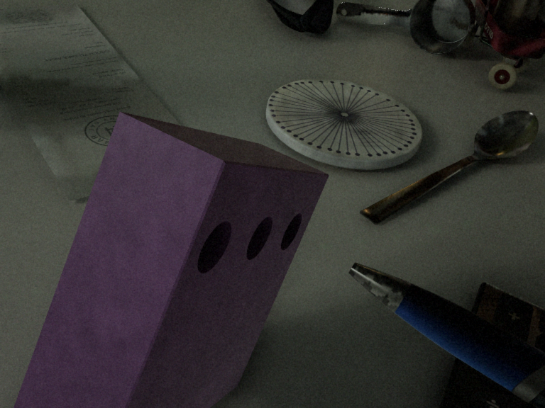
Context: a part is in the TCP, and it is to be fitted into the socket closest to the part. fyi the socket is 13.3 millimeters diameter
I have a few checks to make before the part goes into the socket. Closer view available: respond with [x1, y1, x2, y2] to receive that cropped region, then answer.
[160, 88, 480, 408]
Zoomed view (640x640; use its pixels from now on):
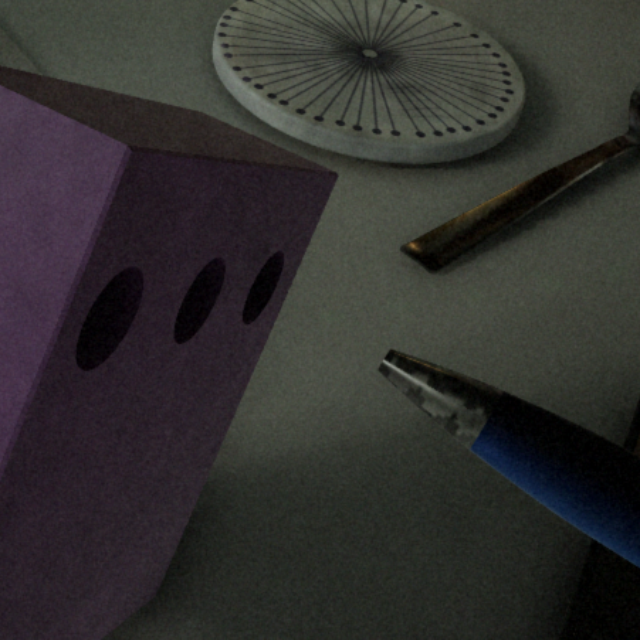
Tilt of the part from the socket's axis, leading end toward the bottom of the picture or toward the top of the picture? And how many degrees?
4° up
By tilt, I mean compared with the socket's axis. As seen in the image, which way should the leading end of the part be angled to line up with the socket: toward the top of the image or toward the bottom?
bottom
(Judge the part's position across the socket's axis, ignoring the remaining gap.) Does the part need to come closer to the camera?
No.
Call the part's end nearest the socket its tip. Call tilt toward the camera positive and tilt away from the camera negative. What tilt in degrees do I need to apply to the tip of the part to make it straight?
-4°
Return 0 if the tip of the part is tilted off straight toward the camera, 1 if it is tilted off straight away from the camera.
0
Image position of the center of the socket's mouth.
(200, 300)
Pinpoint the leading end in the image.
(384, 359)
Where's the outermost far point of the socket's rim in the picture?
(213, 306)
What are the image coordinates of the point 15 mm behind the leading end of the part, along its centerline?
(490, 422)
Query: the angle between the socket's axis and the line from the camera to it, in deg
72
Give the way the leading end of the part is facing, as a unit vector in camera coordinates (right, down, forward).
[-0.83, -0.49, 0.26]
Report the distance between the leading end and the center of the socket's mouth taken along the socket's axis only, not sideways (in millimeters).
27.0
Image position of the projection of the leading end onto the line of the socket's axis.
(374, 390)
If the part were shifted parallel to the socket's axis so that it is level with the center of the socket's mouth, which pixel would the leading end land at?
(204, 269)
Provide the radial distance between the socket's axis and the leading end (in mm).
6.2
